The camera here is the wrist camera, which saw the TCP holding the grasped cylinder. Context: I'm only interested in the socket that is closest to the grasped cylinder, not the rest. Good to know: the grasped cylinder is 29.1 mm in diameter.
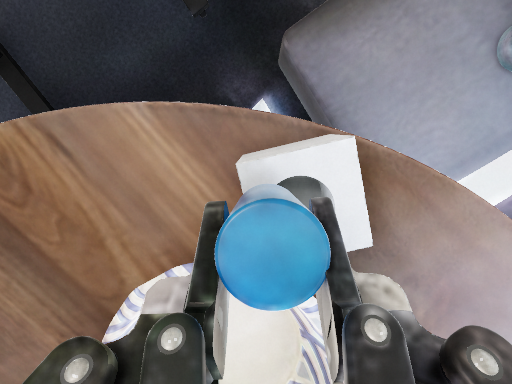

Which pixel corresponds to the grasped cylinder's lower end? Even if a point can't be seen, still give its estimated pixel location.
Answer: (267, 215)

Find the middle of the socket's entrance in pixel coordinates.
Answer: (299, 210)

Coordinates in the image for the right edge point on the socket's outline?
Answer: (334, 201)

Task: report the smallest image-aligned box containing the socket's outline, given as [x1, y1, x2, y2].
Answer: [264, 175, 334, 243]

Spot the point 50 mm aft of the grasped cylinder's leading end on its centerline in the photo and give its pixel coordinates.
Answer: (271, 245)

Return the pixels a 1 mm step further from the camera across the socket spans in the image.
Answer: 2.1

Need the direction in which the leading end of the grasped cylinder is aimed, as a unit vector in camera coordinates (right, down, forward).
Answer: [0.02, -0.09, 1.00]

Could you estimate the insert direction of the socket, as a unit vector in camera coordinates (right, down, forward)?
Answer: [0.02, -0.20, 0.98]

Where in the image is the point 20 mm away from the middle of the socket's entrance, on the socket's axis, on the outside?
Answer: (305, 223)

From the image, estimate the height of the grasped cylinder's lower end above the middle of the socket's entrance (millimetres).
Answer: 5.0 mm

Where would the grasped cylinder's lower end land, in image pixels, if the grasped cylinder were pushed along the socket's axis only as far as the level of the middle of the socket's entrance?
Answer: (267, 212)

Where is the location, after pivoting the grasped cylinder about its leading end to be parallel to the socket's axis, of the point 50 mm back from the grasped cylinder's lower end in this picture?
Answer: (270, 265)

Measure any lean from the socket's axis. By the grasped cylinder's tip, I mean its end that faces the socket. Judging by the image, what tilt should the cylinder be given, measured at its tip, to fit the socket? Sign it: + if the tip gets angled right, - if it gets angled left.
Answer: 2°

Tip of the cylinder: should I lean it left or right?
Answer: Right.

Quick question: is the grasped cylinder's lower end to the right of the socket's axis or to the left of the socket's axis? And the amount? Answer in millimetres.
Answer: Left, 14.7 mm

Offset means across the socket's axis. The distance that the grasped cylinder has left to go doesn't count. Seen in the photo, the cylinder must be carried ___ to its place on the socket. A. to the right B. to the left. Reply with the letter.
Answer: A

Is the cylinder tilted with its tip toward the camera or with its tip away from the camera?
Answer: It's tilted 6° with its tip away from the camera.
